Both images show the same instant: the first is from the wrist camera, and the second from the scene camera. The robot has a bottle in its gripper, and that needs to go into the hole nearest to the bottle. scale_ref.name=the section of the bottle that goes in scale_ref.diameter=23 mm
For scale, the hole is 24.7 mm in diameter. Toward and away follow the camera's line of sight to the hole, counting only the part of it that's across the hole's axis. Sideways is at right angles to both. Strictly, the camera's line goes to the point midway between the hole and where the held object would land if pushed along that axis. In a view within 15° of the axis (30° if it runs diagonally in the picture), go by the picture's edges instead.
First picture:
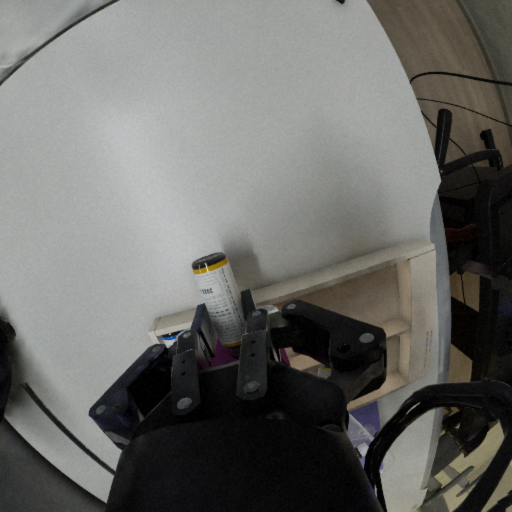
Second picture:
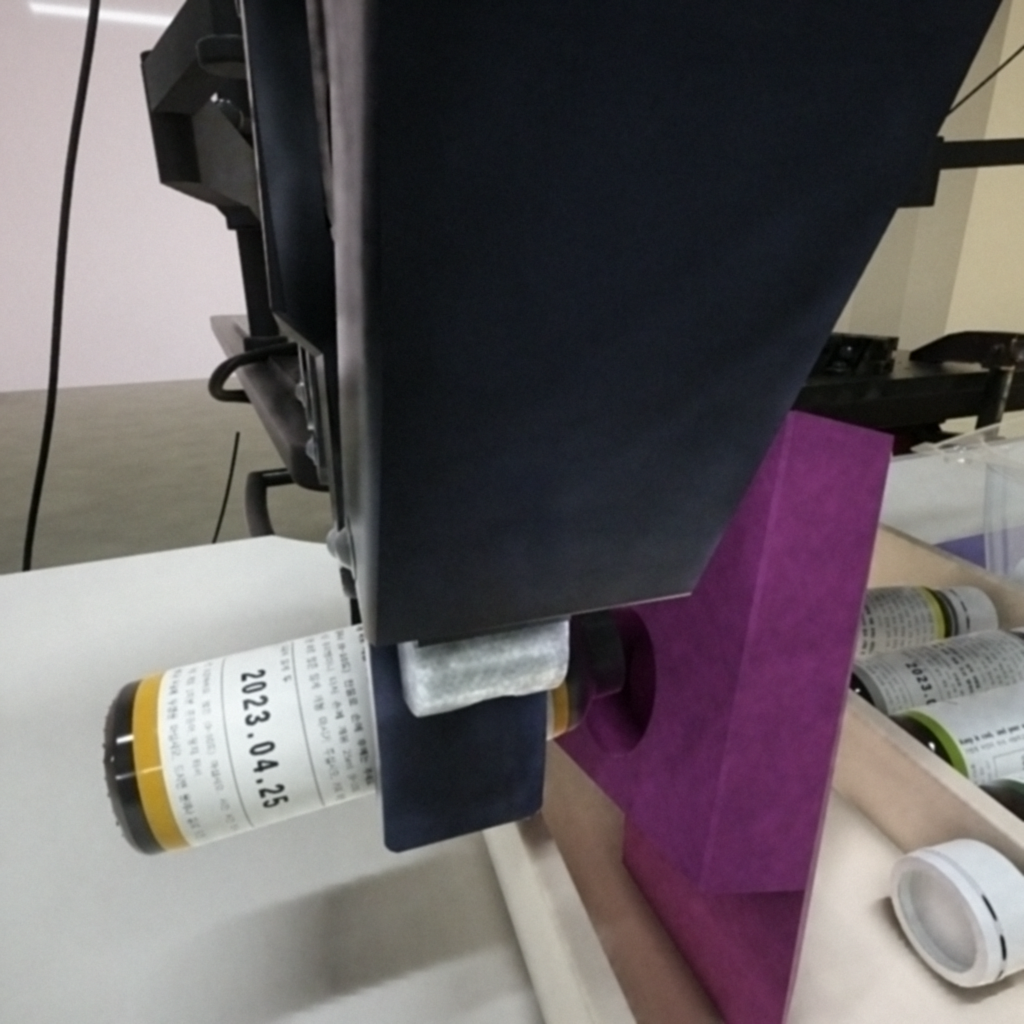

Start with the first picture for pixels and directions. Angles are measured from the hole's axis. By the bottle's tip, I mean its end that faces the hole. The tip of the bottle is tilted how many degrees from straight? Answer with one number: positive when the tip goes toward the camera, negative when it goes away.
+21°

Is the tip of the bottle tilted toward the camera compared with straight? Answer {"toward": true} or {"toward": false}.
{"toward": true}

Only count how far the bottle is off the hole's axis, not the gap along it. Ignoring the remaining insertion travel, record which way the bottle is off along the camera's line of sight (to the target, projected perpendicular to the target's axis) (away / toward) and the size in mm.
Toward, 6.9 mm

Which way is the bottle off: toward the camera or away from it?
Toward the camera, 6.9 mm.

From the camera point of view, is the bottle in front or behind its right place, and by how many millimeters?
In front, 6.9 mm

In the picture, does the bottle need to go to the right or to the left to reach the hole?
It needs to go to the right.

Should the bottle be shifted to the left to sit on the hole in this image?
No
